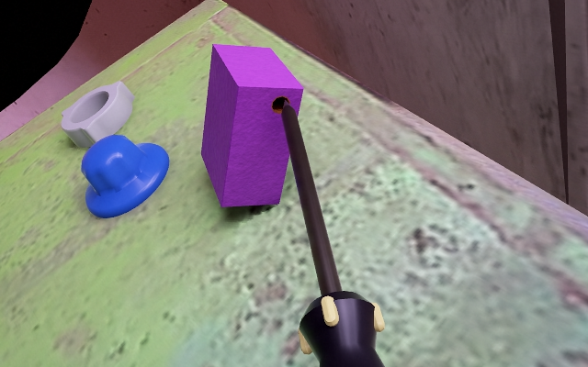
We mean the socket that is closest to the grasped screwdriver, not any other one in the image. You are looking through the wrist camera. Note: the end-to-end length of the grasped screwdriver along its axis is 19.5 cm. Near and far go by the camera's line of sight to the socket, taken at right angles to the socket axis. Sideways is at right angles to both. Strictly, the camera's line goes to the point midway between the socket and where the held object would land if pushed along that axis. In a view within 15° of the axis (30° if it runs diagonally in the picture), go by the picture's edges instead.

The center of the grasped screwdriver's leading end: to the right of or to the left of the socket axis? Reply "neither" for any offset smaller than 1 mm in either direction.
right

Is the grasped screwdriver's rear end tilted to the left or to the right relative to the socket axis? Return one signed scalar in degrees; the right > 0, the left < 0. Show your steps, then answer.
Leading end at (284, 99)
50 mm back along its center line: (305, 185)
If it were straight, that would be at (334, 166)
The difference has a component of 34.8 px to the left
At about 3.05 px/mm, that's 34.8 / 3.05 = 11.4 mm
Its rear end leans asin(11.4 / 50) = 13° that way, so its leading end points to the right
So: -13

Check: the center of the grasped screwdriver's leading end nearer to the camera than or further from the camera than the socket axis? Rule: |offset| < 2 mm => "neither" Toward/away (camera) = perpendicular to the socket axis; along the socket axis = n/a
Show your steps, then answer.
Leading end at (284, 99), socket at (280, 104)
Gap along the axis ≈ 3.7 mm
Pushed straight in, it lands at (282, 95)
Its miss has a component of 7.0 px nearer to the camera
Scale that way ≈ 2.1 px/mm
Offset = 7.0 / 2.1 = 3.3 mm
So: nearer

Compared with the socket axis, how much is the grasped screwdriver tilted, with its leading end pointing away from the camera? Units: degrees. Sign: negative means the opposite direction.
-1
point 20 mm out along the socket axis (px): (297, 128)
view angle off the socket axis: 33°
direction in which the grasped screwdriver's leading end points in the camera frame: [-0.15, -0.69, 0.71]
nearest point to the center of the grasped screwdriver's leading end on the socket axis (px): (283, 109)
